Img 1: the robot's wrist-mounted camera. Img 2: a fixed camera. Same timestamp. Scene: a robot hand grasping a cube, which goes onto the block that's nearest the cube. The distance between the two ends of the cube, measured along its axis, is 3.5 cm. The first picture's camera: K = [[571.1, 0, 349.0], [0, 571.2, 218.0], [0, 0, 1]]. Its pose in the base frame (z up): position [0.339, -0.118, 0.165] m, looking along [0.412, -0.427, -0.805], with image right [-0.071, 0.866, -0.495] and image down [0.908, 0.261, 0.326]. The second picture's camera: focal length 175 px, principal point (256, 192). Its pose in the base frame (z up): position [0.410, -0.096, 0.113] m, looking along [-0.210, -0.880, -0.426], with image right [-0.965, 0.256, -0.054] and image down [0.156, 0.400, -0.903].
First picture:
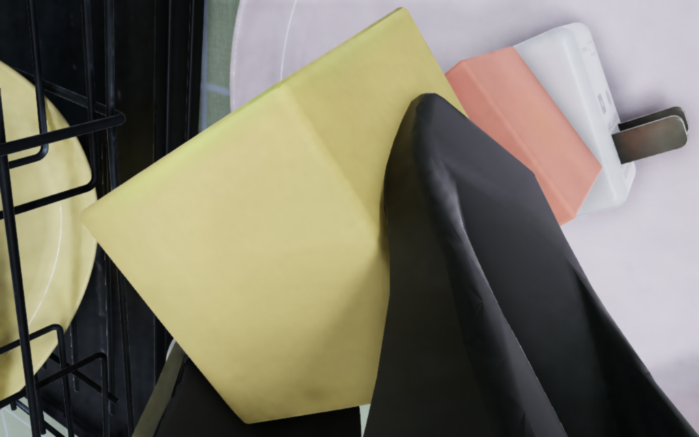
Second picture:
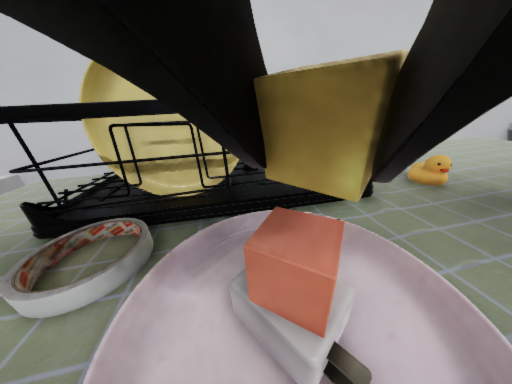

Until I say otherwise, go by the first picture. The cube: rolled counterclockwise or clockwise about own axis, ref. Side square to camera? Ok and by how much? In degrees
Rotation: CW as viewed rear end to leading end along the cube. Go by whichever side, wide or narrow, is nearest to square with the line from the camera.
20 degrees clockwise
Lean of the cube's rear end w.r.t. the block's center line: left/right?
Right
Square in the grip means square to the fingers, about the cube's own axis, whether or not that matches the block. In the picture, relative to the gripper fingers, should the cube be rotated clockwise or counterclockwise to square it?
It should be rotated counterclockwise.
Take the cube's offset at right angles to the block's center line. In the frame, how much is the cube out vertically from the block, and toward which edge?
12.0 mm, toward the top edge
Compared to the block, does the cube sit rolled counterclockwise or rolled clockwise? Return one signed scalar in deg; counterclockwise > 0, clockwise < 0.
-11
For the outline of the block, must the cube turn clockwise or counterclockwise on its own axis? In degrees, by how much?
11 degrees counterclockwise
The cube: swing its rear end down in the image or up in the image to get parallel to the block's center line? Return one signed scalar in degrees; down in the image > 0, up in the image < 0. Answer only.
-9
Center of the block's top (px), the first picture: (445, 188)
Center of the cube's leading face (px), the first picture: (371, 160)
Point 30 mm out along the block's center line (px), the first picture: (375, 244)
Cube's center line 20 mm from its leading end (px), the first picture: (315, 225)
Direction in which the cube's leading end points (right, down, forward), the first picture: [0.38, -0.48, 0.79]
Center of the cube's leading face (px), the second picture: (323, 168)
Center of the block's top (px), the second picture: (297, 232)
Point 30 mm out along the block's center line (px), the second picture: (301, 165)
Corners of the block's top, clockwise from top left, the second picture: (275, 205), (345, 220), (337, 279), (242, 245)
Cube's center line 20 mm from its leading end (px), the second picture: (326, 115)
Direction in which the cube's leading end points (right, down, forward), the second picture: [0.16, 0.81, 0.57]
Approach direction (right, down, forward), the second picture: [0.05, 0.90, 0.43]
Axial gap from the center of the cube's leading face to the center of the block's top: 26.5 mm
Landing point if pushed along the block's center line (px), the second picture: (317, 222)
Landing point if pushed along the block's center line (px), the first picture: (435, 126)
